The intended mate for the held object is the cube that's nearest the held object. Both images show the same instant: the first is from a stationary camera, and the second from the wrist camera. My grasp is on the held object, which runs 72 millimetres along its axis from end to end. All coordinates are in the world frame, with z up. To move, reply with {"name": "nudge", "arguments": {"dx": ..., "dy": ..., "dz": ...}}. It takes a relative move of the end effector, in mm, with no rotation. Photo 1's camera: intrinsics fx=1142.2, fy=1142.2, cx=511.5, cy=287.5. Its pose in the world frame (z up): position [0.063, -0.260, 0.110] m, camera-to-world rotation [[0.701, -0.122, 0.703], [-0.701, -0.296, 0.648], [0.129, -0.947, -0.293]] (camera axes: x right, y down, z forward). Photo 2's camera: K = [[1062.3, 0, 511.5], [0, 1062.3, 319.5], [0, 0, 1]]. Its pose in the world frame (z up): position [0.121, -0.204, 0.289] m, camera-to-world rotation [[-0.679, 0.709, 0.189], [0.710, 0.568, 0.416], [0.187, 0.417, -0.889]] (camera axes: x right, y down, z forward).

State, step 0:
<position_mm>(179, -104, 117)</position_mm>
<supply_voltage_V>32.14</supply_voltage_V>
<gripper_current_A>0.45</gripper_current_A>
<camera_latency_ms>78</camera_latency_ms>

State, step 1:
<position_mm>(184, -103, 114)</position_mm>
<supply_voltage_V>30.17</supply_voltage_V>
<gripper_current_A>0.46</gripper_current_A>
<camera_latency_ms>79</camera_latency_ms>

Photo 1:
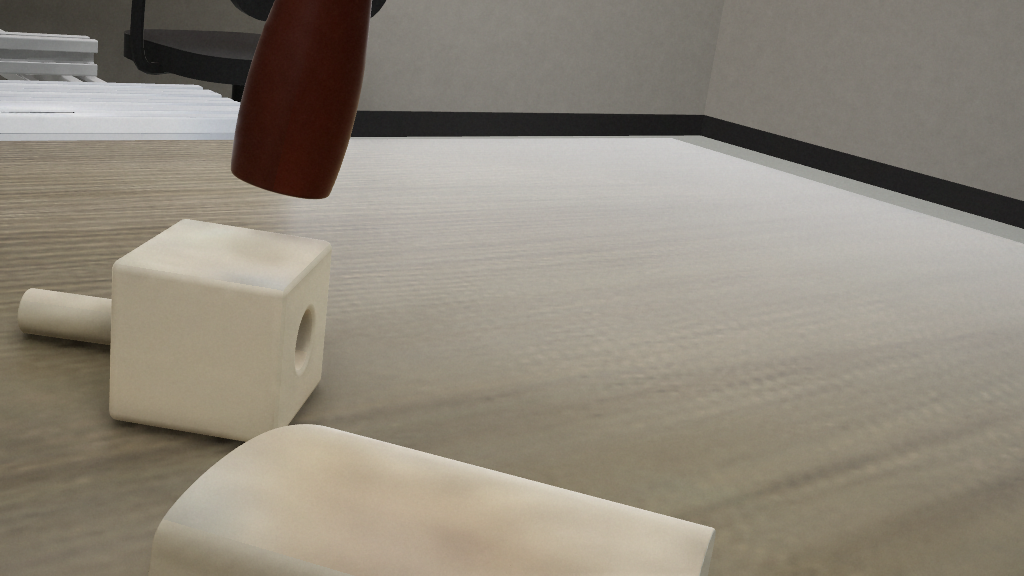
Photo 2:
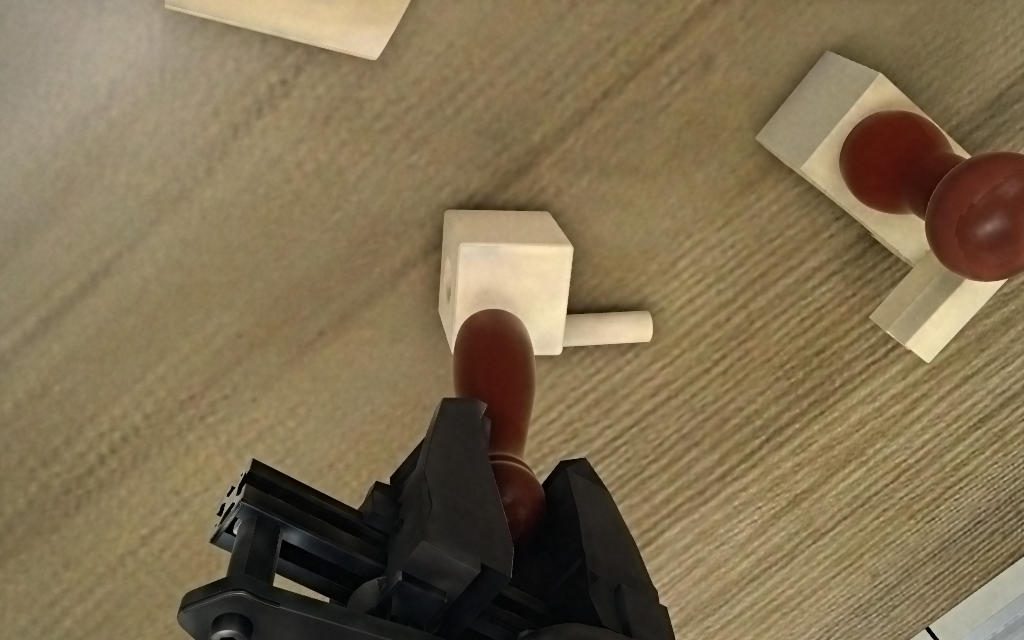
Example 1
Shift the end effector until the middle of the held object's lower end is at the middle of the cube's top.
{"name": "nudge", "arguments": {"dx": -8, "dy": 3, "dz": -11}}
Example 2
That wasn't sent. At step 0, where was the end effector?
(179, -104, 117)
